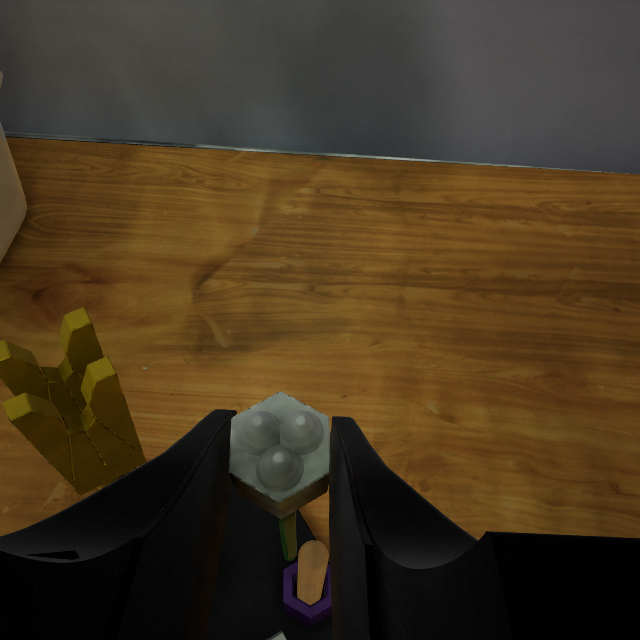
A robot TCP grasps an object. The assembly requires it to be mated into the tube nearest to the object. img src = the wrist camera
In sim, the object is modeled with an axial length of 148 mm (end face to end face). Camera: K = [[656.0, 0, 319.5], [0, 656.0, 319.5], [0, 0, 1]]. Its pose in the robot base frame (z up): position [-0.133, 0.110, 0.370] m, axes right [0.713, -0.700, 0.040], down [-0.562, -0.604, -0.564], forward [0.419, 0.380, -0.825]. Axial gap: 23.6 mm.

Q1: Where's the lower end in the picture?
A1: (290, 555)
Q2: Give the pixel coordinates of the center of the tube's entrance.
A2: (313, 555)
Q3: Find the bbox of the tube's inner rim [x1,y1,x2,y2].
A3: [300, 542, 326, 568]
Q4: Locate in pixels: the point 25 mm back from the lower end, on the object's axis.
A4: (289, 544)
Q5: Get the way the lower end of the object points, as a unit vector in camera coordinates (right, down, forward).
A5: [-0.03, 0.47, 0.88]
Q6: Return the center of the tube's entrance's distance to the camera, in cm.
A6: 29.0 cm
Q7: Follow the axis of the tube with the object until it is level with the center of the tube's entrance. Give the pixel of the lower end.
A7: (289, 571)
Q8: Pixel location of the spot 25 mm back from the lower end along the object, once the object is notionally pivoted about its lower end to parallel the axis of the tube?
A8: (290, 536)
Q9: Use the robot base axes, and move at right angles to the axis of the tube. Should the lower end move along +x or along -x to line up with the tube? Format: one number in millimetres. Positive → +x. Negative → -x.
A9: 11.3
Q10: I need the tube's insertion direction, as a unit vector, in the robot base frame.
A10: [0.00, 0.00, -1.00]
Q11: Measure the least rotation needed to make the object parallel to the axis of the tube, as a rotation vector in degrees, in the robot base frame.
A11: [-4, 5, 0]
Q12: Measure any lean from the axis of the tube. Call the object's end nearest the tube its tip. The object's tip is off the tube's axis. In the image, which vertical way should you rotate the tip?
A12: Down
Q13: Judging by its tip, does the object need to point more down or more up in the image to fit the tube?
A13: down
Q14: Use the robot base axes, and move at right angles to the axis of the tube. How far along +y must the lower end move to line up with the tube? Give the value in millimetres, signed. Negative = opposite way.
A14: -2.3
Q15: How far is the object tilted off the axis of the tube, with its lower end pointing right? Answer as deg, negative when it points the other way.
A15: 0.7
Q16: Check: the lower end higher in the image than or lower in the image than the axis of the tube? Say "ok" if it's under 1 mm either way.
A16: Lower
